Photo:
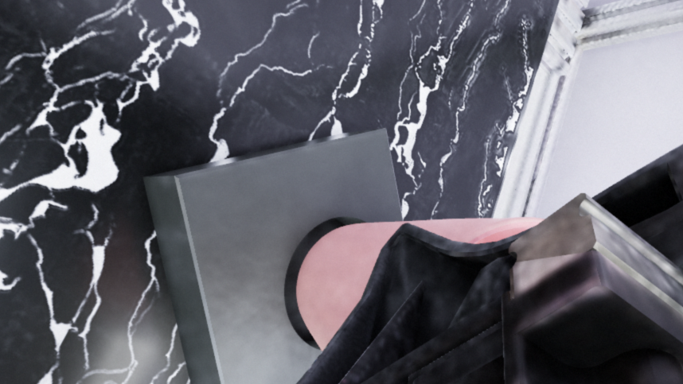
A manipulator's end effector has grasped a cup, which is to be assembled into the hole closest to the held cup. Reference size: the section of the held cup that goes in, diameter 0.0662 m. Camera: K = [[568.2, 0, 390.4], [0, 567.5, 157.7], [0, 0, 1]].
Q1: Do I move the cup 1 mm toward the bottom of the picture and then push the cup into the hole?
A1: Not yet. Swing the cup's back end 6 degrees toward the top of the picture and 14 degrees further from the camera, pivoting on its leading end. Then make that move, and slide it straight in.
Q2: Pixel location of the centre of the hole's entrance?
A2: (342, 283)
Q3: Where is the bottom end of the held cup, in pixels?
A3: (355, 284)
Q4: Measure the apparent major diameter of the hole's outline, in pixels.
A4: 137 px
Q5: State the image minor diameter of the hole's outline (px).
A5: 107 px
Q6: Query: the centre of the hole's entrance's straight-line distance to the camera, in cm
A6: 29.5 cm
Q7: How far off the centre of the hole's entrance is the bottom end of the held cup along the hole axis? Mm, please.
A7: 10 mm
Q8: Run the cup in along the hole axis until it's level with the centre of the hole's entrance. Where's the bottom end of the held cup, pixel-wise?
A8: (343, 282)
